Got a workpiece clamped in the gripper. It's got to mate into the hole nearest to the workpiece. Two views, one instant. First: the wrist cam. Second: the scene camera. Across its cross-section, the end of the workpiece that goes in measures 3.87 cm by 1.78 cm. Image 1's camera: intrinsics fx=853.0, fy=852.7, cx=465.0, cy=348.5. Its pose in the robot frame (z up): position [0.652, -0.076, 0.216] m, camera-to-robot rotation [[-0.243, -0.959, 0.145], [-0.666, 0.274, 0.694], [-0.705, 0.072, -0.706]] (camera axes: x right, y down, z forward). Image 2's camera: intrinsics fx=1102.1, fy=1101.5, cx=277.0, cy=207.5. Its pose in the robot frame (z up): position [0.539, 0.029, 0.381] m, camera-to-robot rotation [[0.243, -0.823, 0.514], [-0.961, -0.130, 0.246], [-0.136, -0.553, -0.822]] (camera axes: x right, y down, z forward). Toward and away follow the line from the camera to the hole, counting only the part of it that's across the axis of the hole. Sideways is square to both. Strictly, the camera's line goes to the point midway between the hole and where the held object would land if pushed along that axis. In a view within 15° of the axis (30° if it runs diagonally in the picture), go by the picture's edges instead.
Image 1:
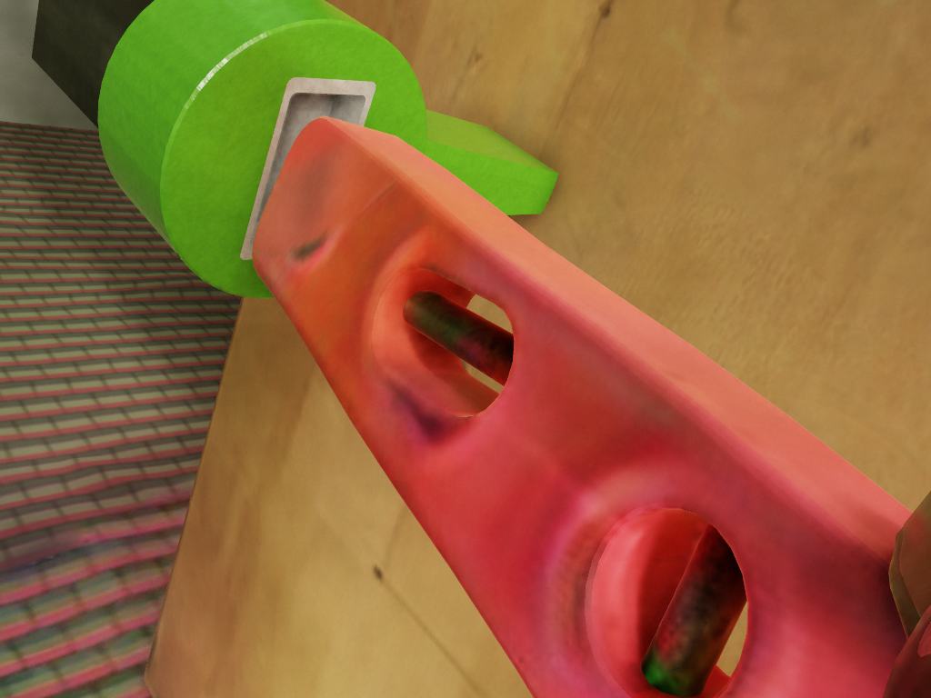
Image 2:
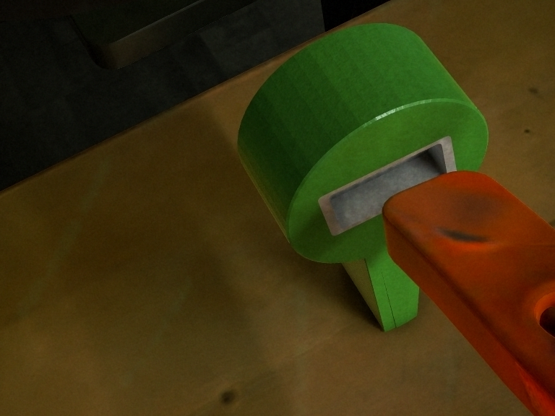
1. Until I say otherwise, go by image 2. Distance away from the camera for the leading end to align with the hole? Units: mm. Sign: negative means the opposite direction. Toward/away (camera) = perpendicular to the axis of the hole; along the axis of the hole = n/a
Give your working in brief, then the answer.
Image 2: leading end at x=423, y=201, hole at x=390, y=186
Image 1: leading end at x=311, y=189, hole at x=307, y=172
Let g be the gap along the axis, d the offset away from image 2's camera, and s the offset to the right in image 2
s ≈ 5.7 mm
In image 2 it looks 9.4 mm out along the axis: 0.86 g + 0.52 d = 9.4
In image 1 it looks 2.3 mm across the axis (down is positive): -0.72 d - 0.69 s = 2.3
Solving: g = 16.2 mm, d = -8.7 mm
Answer: 8.7
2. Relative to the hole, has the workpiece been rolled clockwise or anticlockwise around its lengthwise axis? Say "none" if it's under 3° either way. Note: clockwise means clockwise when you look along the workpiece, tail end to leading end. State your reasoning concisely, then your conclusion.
Across its leading end, its midline runs from x=386, y=217 to x=459, y=187
Matched to the hole, that would run from x=387, y=222 to x=459, y=181
So it's rolled about 10° clockwise
Answer: Clockwise
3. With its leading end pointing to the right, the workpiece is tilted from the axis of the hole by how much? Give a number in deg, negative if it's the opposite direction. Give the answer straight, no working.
-8
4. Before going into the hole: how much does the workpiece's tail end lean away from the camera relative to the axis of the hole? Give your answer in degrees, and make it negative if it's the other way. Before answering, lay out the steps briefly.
If it were straight, the workpiece would be seen about 60° from end-on
It's seen about 50° from end-on
Its tail end leans 60 - 50 = 10° nearer to the camera, so its leading end points further from the camera
Answer: -10
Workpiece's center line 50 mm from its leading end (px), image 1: x=405, y=288
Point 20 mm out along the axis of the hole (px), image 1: x=352, y=210
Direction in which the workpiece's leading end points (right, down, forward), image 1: [-0.47, -0.49, 0.73]
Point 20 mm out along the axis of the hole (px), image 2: x=422, y=232
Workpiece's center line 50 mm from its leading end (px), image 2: x=526, y=301
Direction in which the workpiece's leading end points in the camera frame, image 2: [-0.46, -0.54, 0.71]
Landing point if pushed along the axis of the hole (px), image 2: x=396, y=164
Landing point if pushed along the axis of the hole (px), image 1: x=275, y=157
